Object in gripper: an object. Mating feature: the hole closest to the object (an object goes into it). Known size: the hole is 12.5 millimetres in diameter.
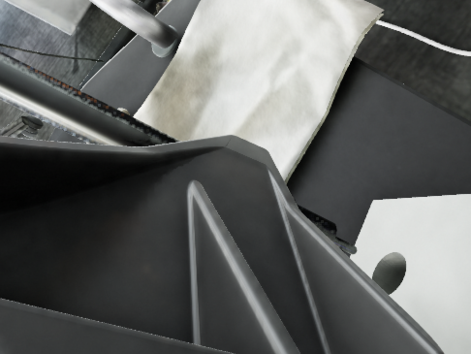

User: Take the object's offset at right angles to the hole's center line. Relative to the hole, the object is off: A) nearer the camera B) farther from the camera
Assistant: A

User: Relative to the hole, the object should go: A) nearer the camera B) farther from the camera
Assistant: B

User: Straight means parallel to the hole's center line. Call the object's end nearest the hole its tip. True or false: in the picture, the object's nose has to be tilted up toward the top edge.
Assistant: False

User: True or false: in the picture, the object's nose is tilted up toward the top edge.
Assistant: True
